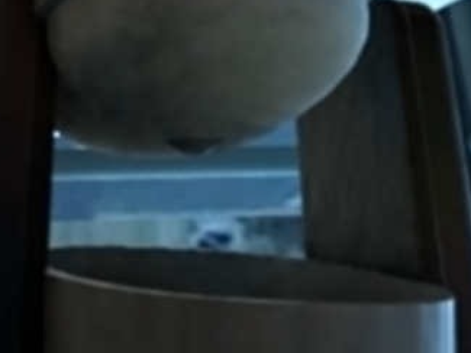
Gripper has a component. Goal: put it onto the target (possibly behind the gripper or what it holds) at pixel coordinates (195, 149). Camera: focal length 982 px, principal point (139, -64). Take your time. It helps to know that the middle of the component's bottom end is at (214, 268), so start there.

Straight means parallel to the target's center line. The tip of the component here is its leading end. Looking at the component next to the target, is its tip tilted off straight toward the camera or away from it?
Its tip is tilted off toward the camera.
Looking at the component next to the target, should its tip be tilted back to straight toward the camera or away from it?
Its tip should be tilted back away from the camera.
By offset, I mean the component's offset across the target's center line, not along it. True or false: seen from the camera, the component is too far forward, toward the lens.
False
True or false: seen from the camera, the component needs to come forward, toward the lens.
True
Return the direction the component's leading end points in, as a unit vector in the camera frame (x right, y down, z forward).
[0.05, -0.97, 0.24]
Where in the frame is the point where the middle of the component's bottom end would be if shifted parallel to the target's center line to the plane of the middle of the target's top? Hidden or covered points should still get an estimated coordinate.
(203, 153)
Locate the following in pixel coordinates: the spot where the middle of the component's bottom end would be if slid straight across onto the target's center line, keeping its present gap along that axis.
(206, 266)
